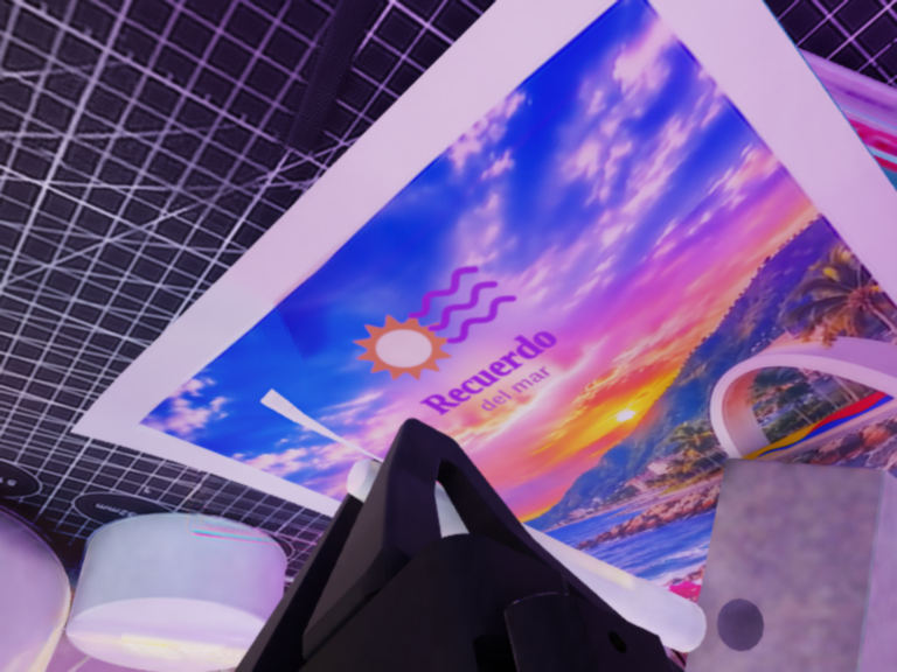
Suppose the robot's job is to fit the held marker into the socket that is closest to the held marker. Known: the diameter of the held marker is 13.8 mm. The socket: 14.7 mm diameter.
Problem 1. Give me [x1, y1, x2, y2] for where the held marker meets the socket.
[560, 442, 790, 672]
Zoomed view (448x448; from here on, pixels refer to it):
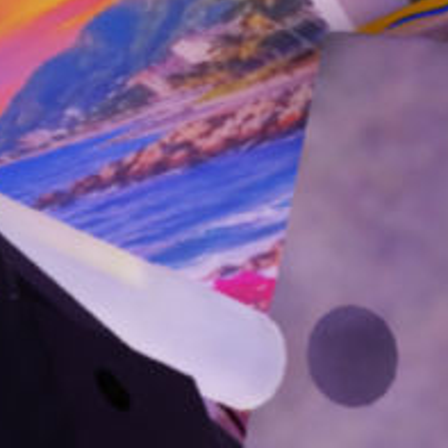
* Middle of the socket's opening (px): (351, 355)
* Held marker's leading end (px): (250, 361)
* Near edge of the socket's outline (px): (397, 373)
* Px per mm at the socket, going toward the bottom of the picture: 6.7
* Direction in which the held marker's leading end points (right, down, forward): [0.77, 0.46, 0.44]
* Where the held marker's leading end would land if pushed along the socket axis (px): (329, 392)
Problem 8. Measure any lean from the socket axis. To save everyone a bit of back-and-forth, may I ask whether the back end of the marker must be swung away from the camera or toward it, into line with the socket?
Toward
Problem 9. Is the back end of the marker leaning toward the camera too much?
No
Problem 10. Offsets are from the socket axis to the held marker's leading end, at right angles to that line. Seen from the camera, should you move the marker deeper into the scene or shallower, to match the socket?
Shallower
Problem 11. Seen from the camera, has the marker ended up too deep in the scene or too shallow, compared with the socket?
Too deep
